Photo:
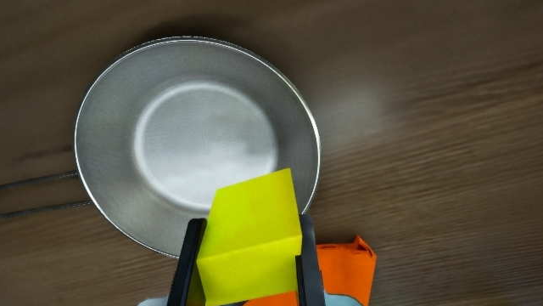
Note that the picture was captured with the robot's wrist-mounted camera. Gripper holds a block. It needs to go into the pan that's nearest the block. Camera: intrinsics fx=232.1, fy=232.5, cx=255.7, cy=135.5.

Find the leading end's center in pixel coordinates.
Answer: [253, 200]
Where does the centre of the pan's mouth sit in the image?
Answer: [199, 169]
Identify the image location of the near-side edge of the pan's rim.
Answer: [222, 47]
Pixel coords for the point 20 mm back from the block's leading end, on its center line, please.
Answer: [250, 231]
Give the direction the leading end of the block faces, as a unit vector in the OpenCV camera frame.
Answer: [0.03, -0.42, 0.90]
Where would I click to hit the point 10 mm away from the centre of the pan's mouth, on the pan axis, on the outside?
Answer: [195, 178]
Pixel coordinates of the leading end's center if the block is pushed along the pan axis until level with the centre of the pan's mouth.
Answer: [253, 186]
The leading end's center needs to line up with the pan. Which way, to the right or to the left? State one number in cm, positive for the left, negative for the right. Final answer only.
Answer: 3.14
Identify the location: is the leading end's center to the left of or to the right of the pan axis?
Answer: Right
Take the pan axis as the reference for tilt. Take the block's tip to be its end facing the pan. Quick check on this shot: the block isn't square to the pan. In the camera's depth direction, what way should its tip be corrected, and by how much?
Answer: Away from the camera, 5°
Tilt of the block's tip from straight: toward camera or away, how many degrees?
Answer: Toward, 5°
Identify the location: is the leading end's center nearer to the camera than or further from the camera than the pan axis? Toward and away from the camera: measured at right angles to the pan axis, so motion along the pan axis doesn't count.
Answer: Further
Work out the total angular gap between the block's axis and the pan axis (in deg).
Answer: 5
